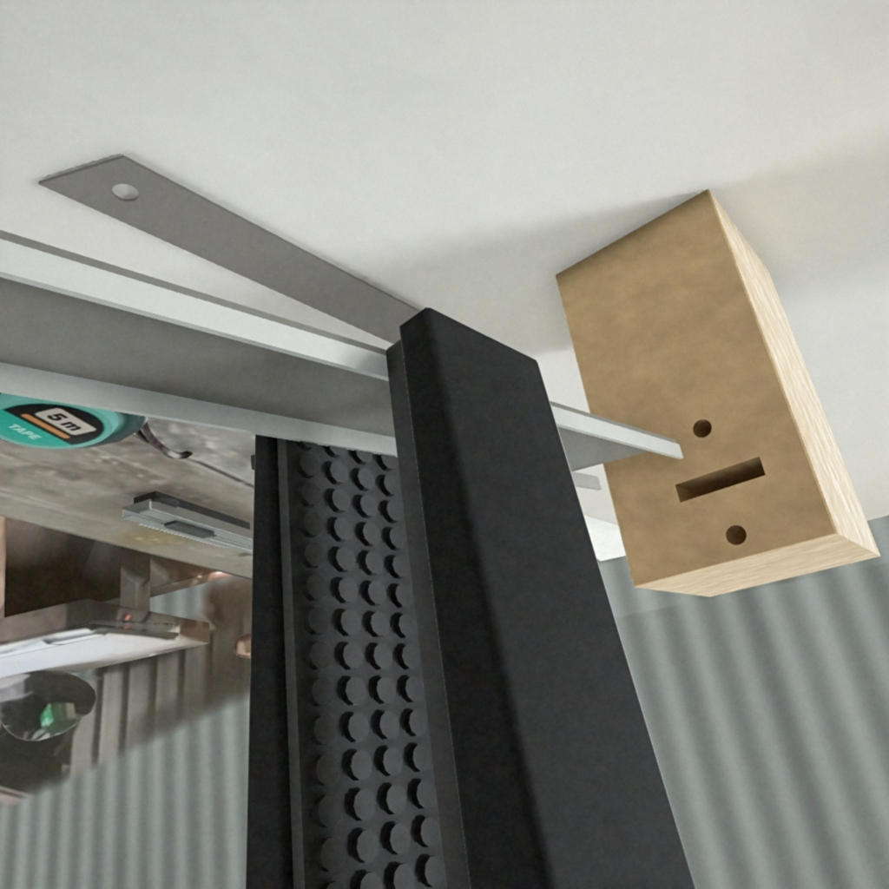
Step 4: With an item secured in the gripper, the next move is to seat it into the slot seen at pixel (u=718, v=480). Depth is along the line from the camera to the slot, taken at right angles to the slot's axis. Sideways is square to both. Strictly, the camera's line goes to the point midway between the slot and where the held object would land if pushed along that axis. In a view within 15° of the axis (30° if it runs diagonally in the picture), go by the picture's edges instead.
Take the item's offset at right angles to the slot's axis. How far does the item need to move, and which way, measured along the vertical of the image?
5 mm toward the top

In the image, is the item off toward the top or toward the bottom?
Bottom

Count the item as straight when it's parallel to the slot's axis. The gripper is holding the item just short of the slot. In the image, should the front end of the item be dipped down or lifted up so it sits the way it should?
down

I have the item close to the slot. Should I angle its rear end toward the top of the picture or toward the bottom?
Top

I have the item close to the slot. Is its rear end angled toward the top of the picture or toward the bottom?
Bottom

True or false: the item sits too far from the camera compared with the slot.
True

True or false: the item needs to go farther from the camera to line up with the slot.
False

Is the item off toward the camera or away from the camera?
away from the camera
